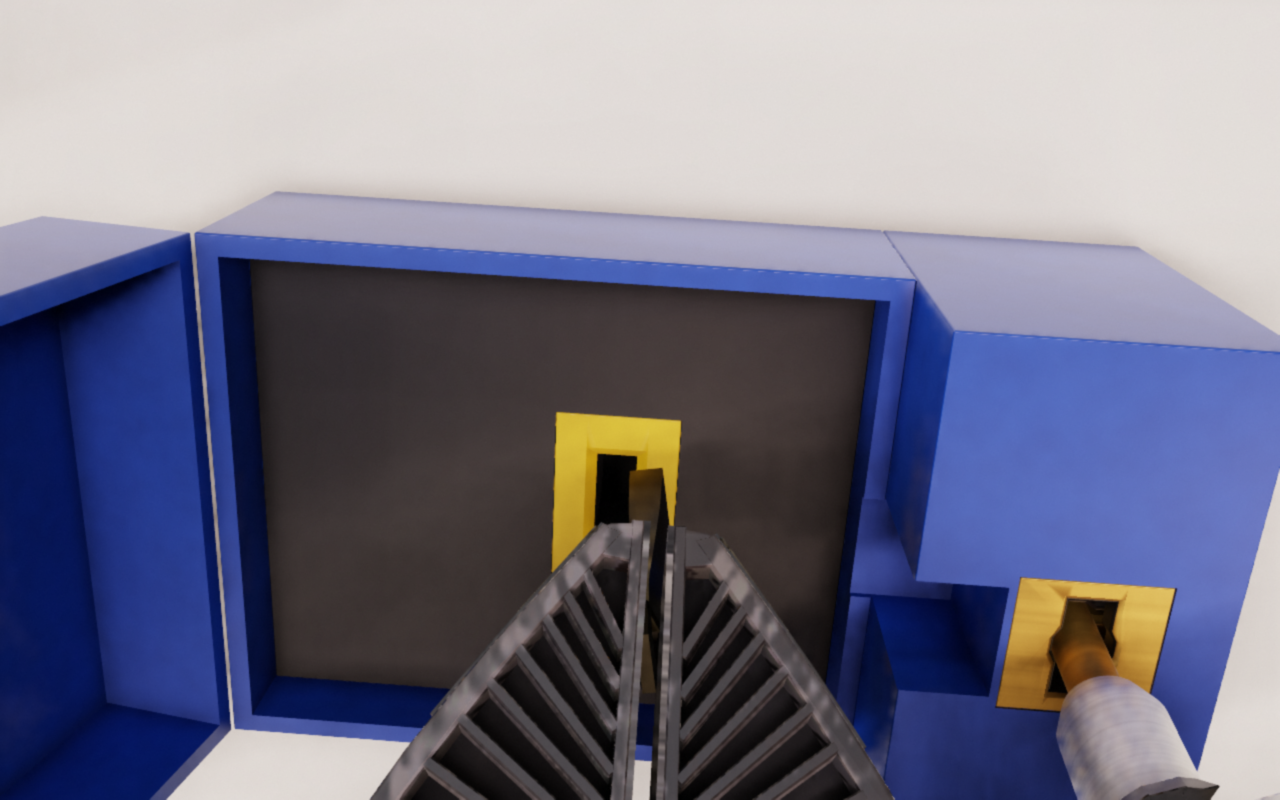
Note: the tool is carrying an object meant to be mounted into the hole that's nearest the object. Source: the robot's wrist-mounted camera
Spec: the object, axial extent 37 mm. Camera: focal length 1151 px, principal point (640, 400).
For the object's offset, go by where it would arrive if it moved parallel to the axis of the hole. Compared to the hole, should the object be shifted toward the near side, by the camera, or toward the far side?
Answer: Toward the far side, 5 mm.
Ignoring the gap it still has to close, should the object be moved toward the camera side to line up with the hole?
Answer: No
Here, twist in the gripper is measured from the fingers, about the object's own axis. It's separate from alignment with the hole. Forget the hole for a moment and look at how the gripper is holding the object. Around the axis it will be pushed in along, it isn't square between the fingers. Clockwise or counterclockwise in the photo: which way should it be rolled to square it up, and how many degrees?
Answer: clockwise, 10 degrees
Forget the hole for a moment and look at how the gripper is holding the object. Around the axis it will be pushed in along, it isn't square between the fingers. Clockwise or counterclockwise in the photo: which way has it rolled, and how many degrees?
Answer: counterclockwise, 10 degrees
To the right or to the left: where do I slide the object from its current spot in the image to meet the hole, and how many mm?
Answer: To the left, 5 mm
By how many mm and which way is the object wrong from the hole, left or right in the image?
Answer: 5 mm right
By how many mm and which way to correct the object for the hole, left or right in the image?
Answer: 5 mm left
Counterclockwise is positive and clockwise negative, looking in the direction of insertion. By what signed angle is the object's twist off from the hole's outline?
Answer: +10°
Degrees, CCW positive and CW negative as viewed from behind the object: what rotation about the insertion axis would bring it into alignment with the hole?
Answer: -10°
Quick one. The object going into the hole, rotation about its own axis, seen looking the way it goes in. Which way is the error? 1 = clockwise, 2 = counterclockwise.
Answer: 2
